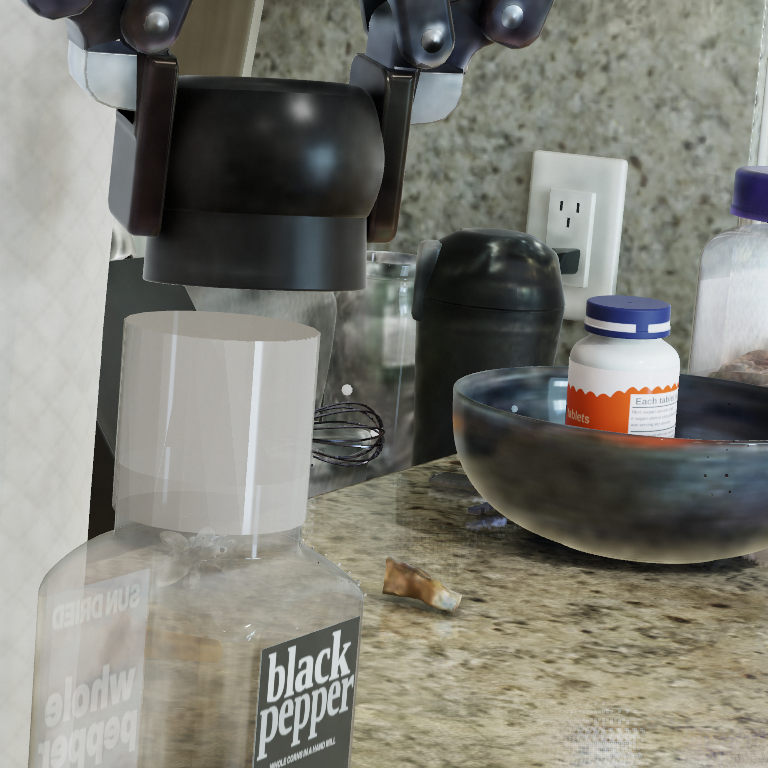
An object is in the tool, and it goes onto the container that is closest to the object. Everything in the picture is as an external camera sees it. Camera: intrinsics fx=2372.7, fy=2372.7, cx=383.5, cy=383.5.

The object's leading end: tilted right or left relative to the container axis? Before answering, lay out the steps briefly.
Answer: Leading end at (254, 284)
30 mm back along its center line: (260, 143)
If it were straight, that would be at (265, 143)
The difference has a component of 4.3 px left
At about 4.73 px/mm, that's 4.3 / 4.73 = 0.9 mm
Its tail end leans asin(0.9 / 30) = 2° that way, so its leading end points right
Answer: right

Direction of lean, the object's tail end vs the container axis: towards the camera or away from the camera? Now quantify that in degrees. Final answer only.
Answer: 4° away
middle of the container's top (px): (222, 325)
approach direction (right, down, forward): [-0.08, 0.98, 0.16]
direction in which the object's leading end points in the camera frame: [-0.05, 1.00, 0.09]

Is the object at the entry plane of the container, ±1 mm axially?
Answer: no
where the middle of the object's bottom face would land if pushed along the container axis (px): (251, 327)
